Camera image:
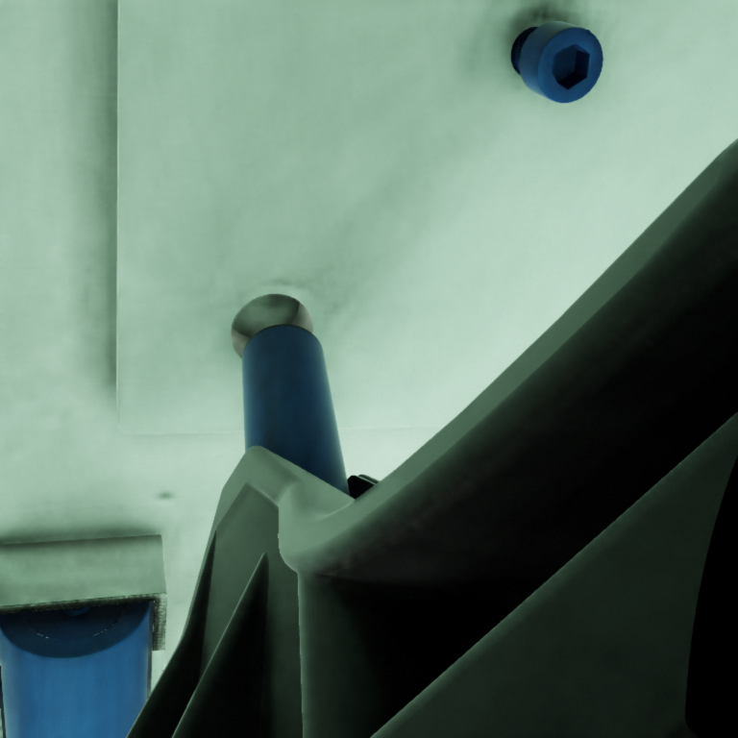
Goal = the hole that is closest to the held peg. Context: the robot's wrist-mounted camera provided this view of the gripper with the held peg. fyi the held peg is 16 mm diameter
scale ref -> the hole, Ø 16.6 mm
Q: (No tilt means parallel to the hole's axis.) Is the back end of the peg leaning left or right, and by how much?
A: Left, 8°

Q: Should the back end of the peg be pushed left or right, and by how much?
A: Right, 8°

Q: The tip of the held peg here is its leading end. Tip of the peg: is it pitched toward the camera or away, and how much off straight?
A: Toward, 2°

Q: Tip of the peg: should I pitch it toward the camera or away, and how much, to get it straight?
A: Away, 2°

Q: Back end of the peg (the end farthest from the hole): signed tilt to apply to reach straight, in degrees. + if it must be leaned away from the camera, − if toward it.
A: -2°

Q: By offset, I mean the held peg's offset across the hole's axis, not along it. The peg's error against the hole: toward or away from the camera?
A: Away

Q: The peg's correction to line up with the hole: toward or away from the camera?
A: Toward
